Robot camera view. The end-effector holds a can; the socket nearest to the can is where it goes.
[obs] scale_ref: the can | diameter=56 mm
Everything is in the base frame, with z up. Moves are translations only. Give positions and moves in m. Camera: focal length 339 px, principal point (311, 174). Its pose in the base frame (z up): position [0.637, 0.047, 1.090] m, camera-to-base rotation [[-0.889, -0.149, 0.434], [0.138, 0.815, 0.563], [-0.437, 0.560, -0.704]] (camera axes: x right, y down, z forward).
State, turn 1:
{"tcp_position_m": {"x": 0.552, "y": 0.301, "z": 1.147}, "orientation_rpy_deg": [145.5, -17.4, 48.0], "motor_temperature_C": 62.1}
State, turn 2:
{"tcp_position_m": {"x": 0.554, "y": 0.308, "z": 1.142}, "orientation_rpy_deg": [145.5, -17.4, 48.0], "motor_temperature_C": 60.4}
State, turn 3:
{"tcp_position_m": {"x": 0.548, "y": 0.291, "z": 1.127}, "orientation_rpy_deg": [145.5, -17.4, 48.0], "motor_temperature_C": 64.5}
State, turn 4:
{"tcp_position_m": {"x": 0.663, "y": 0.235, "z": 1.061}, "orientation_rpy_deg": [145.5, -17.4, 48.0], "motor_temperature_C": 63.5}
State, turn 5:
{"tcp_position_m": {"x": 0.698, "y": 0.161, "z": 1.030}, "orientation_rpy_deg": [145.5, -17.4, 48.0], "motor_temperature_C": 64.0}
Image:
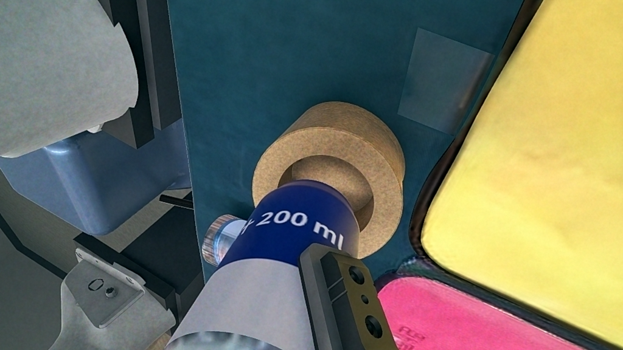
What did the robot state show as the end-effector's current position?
{"x": 0.698, "y": 0.161, "z": 1.030}

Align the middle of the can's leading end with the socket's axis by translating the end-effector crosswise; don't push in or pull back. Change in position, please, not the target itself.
{"x": -0.005, "y": -0.004, "z": -0.002}

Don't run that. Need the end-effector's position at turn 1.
{"x": 0.552, "y": 0.301, "z": 1.147}
